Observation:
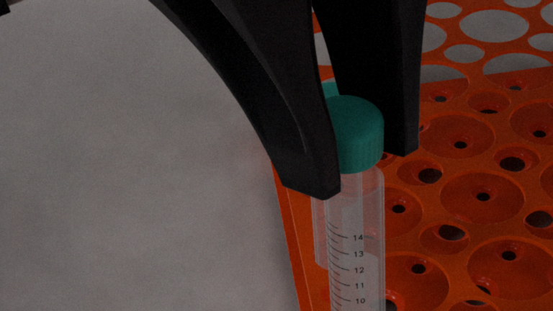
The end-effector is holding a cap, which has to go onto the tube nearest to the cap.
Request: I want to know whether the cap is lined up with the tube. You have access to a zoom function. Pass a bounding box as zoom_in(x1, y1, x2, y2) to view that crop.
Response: zoom_in(250, 70, 380, 200)
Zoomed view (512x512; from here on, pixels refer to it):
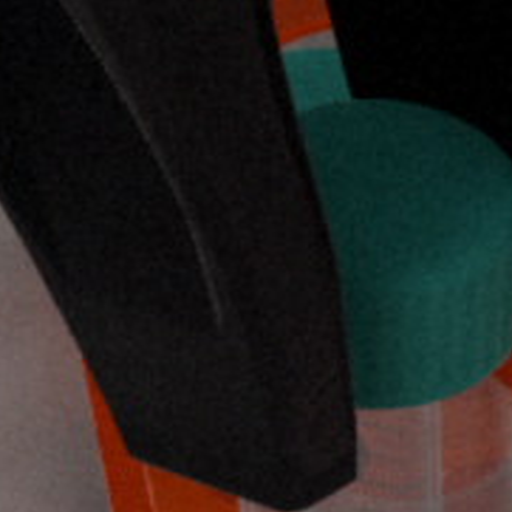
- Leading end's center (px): (368,305)
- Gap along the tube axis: 10.0 mm
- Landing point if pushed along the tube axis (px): (374,418)
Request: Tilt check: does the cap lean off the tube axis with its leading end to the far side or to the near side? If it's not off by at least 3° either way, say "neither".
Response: Far side
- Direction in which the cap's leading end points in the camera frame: [-0.01, 0.74, 0.68]
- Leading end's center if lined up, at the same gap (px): (401,316)
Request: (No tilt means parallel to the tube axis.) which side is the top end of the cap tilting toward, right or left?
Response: right
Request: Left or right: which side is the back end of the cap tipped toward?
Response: Right
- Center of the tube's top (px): (406,429)
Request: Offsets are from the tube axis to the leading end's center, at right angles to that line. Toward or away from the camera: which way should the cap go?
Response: Toward the camera
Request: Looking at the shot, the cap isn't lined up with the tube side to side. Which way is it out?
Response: Left
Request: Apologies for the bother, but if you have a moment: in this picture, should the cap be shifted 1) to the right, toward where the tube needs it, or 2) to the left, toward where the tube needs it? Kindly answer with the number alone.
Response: 1
